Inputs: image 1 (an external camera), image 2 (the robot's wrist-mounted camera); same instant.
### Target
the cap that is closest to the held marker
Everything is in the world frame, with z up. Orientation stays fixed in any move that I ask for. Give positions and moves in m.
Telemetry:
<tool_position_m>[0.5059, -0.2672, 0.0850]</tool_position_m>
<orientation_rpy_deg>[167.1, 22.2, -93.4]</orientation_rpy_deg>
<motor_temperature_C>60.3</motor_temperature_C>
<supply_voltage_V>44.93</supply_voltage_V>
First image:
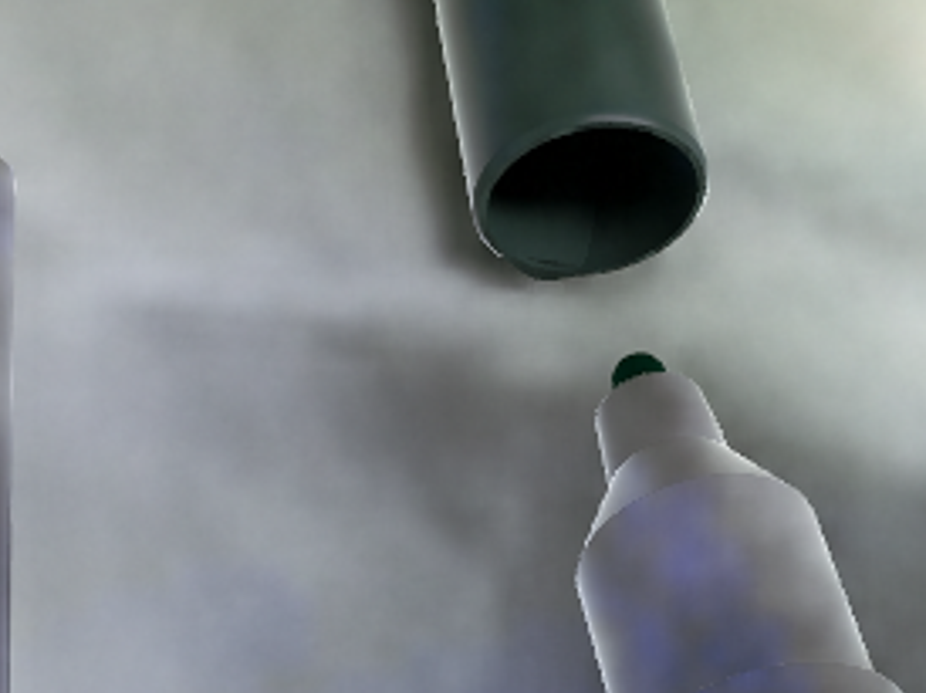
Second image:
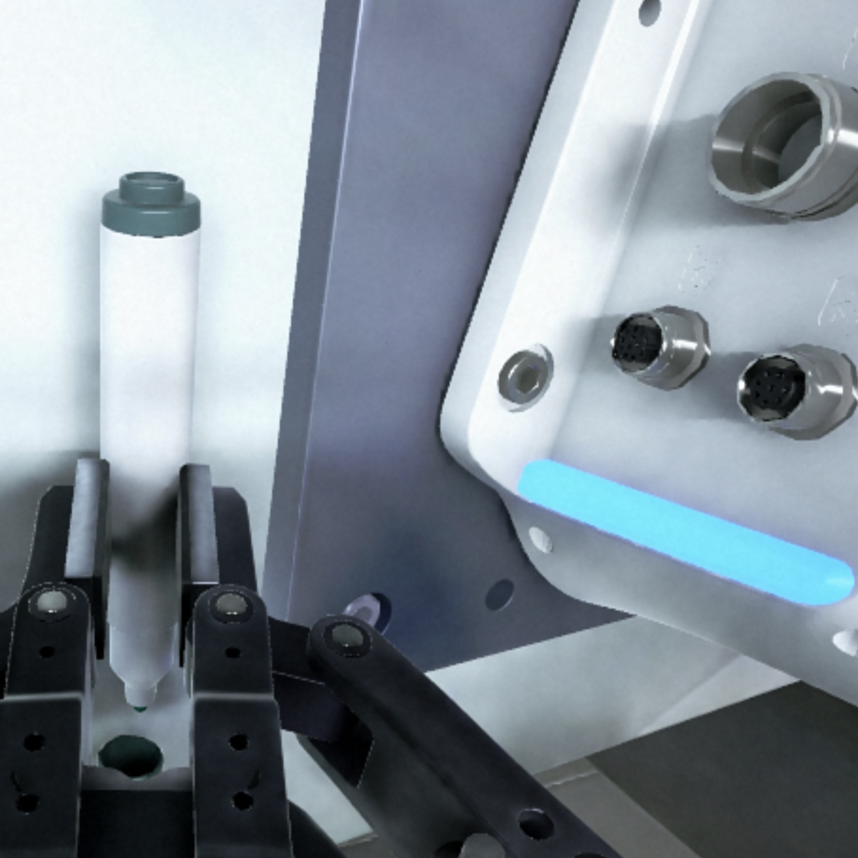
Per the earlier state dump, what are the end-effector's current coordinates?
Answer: [0.5059, -0.2672, 0.0850]
